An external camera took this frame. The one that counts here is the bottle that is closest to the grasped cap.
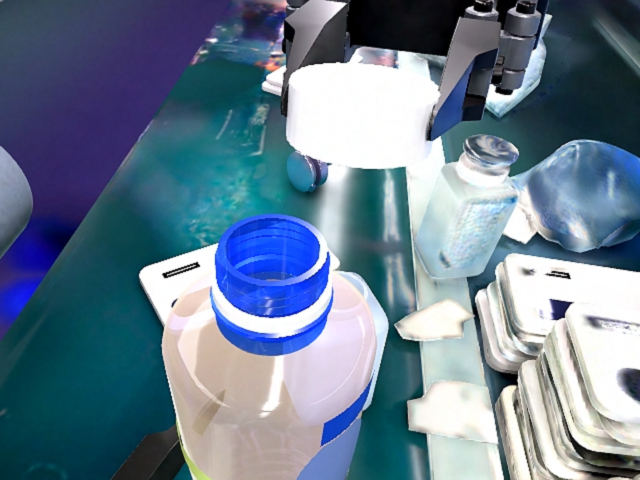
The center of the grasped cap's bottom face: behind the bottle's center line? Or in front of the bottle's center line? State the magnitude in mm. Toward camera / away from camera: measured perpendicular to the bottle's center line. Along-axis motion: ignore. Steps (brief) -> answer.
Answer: Leading end at x=358, y=140, bottle at x=273, y=247
Gap along the axis ≈ 29.3 mm
Pushed straight on, it lands at x=346, y=229
Its miss has a component of 23.3 px away from the viewer
Scale that way ≈ 2.28 px/mm
Offset = 23.3 / 2.28 = 10.2 mm
Answer: Behind, 10.2 mm

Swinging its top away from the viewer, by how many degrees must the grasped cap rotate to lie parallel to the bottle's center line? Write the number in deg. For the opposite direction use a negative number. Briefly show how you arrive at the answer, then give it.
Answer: If it were straight, the grasped cap would be seen about 61° from end-on
It's seen about 70° from end-on
Its top leans 70 - 61 = 9° away from the viewer, so its leading end points toward the viewer
Answer: -9

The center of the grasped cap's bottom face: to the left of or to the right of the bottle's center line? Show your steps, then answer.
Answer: Leading end at x=358, y=140, bottle at x=273, y=247
Gap along the axis ≈ 29.3 mm
Pushed straight on, it lands at x=346, y=229
Its miss has a component of 71.6 px to the right
Scale that way ≈ 3.56 px/mm
Offset = 71.6 / 3.56 = 20.1 mm
Answer: Right
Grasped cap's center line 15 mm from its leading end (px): x=365, y=80
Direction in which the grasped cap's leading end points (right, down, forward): [-0.07, 0.86, 0.51]
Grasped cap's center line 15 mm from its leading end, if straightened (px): x=366, y=84
